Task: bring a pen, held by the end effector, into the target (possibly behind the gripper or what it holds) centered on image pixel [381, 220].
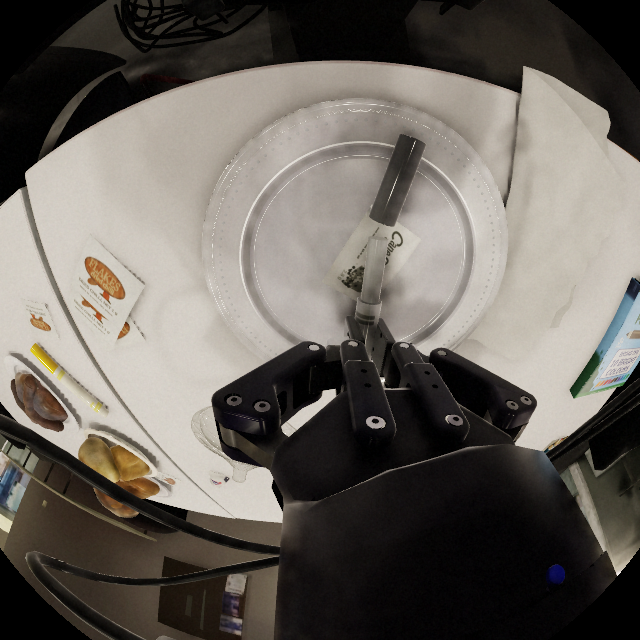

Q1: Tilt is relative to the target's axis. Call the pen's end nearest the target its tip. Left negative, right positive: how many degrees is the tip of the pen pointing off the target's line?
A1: -14°
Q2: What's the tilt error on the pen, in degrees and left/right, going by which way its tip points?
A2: 14° left
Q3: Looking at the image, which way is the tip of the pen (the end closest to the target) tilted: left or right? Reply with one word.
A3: left
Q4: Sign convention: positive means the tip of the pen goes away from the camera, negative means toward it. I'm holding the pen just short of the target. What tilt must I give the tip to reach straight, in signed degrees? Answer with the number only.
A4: -5
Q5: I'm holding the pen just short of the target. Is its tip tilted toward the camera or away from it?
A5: Away from the camera.
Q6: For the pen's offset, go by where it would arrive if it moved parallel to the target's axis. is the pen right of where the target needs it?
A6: yes
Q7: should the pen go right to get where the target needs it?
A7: no
